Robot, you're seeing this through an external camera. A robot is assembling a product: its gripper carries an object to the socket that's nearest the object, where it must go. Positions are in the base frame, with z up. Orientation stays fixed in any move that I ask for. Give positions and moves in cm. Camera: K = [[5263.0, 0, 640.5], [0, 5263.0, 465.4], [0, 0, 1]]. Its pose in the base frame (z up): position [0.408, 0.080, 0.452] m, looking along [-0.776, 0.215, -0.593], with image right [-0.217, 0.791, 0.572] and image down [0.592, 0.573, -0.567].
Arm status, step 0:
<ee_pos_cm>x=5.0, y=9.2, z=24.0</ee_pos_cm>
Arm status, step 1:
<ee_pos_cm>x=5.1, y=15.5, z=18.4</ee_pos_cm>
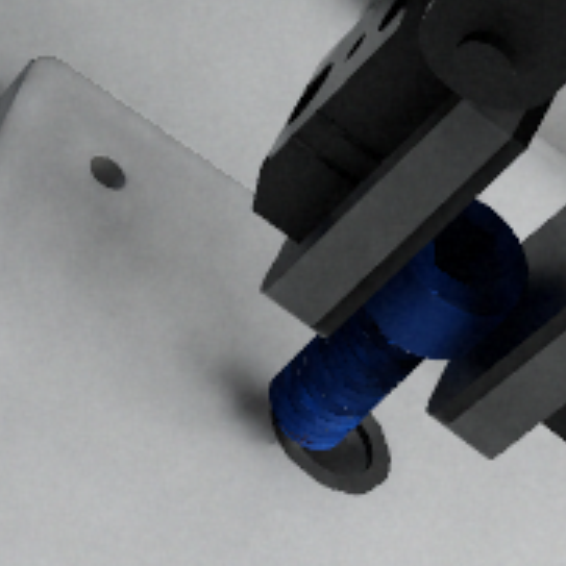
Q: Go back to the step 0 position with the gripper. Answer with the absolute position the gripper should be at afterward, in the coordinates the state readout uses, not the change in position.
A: x=5.0, y=9.2, z=24.0
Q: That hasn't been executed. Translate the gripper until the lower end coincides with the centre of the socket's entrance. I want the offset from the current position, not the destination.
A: x=-0.4, y=0.4, z=-0.4
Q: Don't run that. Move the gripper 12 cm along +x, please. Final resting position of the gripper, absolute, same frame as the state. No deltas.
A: x=17.1, y=15.5, z=18.4
